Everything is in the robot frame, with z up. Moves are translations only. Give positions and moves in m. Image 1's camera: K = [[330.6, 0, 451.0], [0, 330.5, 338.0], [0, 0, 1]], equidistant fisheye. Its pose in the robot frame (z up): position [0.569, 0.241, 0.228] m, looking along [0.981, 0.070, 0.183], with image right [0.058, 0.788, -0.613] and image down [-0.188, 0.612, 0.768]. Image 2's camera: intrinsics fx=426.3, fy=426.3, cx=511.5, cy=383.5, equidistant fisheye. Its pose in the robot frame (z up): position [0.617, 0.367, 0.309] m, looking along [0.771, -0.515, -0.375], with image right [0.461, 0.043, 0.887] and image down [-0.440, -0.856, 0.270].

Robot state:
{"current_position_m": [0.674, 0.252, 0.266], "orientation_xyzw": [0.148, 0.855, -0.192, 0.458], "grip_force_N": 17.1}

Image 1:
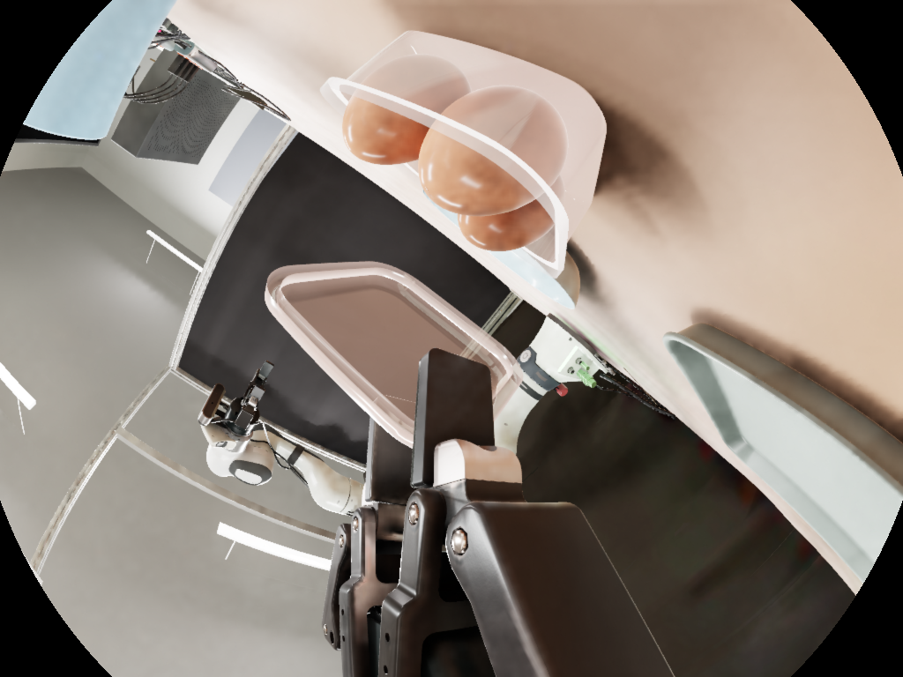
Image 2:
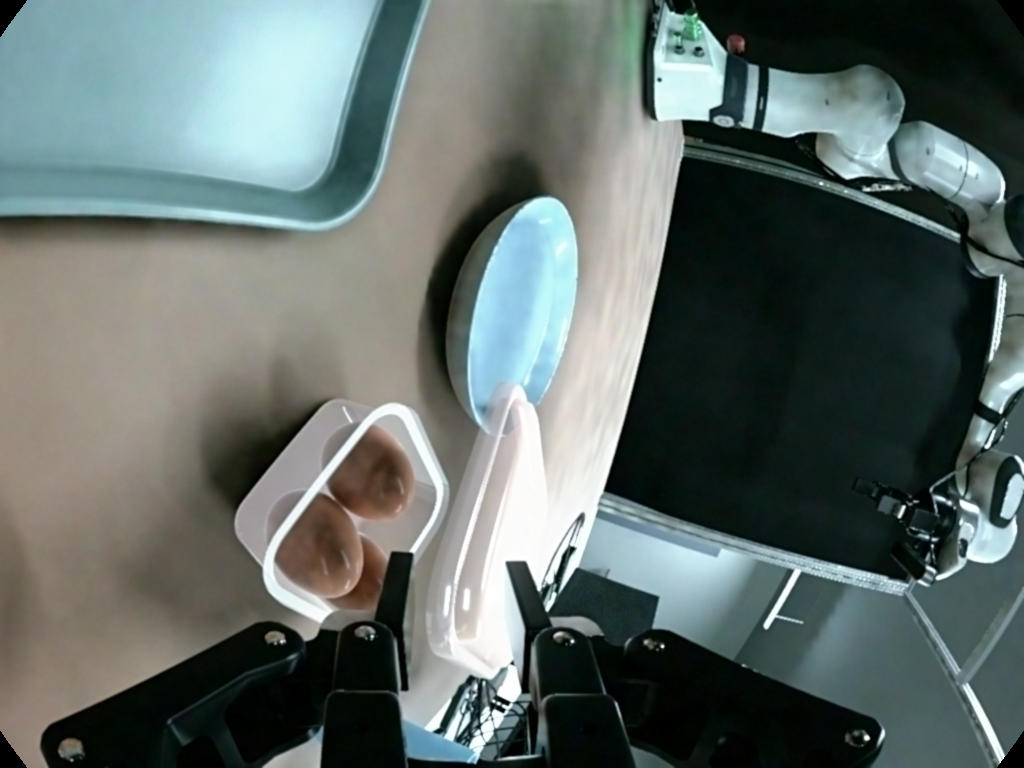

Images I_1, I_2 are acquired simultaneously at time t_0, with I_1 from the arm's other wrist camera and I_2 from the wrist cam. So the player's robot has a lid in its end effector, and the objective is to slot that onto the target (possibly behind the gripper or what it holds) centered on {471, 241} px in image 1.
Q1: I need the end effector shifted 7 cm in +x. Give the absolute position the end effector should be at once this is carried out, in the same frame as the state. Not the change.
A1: [0.744, 0.252, 0.266]
